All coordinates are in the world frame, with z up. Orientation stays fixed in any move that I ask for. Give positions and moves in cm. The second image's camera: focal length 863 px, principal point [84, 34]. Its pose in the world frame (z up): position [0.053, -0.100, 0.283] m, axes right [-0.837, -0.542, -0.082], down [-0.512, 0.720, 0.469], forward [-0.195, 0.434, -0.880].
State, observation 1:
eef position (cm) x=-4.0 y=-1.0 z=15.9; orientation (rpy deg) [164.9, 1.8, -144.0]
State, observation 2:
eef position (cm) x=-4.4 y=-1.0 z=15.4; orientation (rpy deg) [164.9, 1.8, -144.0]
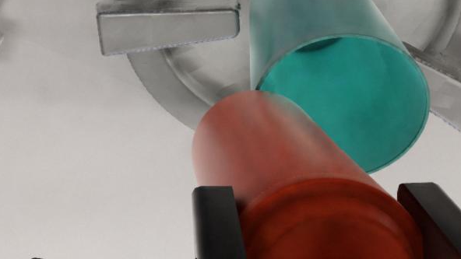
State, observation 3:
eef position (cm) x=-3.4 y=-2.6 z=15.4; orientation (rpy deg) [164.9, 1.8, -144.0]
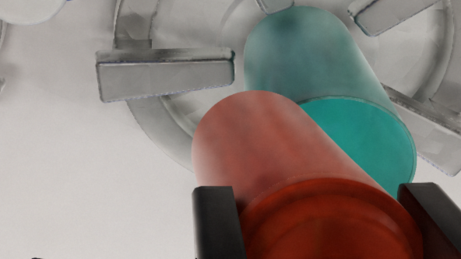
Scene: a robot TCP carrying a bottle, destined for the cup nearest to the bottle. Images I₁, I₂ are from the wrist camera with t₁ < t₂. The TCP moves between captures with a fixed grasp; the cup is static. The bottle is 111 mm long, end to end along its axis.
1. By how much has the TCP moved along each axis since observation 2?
x=1.0 y=-1.6 z=0.0
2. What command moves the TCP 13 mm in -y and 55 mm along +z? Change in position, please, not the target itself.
x=0.0 y=-1.3 z=5.5
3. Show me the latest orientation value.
[164.9, 1.8, -144.0]
